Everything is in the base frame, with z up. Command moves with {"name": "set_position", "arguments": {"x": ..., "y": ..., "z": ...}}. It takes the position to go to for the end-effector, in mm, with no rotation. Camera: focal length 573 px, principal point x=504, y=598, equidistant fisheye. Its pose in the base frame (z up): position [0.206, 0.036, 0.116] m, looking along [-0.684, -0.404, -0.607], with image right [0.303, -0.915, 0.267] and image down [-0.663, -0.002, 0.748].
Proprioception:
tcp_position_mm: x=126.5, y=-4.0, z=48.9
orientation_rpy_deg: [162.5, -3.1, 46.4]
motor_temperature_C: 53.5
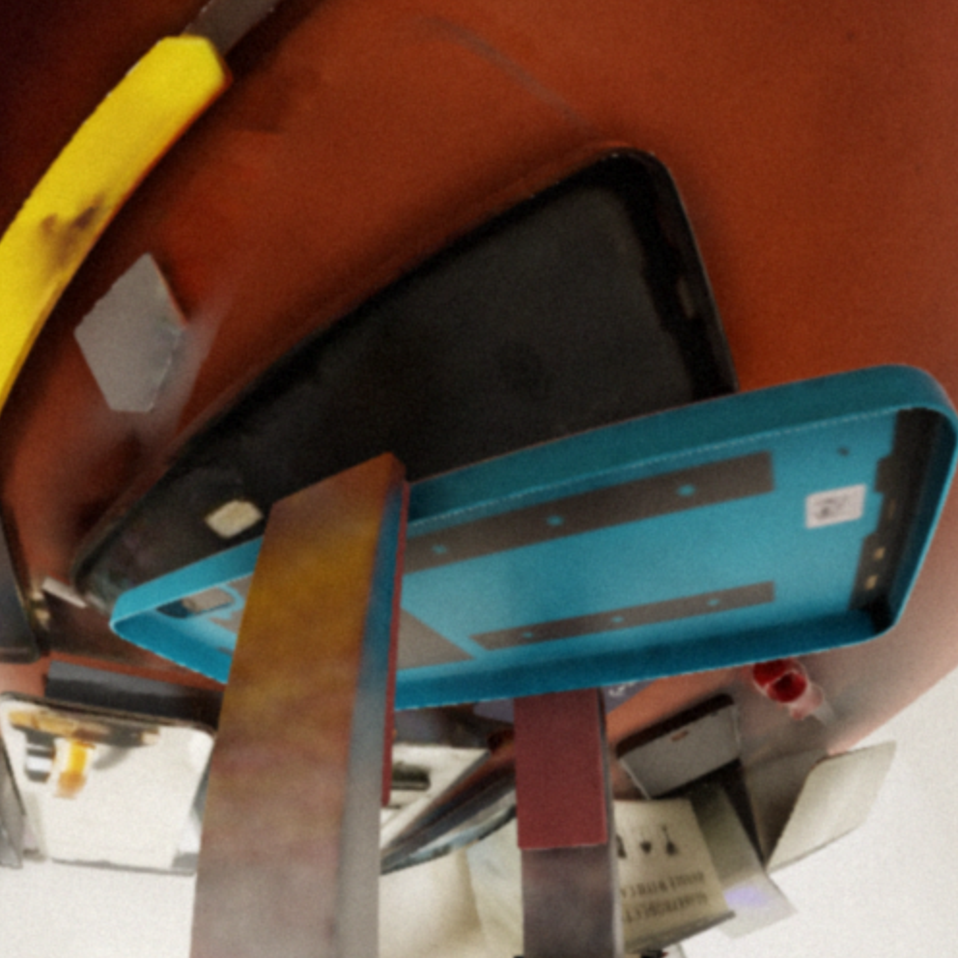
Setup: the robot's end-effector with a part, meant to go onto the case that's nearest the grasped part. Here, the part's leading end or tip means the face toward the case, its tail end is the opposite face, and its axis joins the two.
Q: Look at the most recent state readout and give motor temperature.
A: 53.5 C
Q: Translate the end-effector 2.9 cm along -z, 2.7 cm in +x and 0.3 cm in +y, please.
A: {"name": "set_position", "arguments": {"x": 153.5, "y": -1.0, "z": 19.9}}
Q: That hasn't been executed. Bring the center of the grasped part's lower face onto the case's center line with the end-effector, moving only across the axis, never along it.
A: {"name": "set_position", "arguments": {"x": 127.3, "y": 8.7, "z": 48.9}}
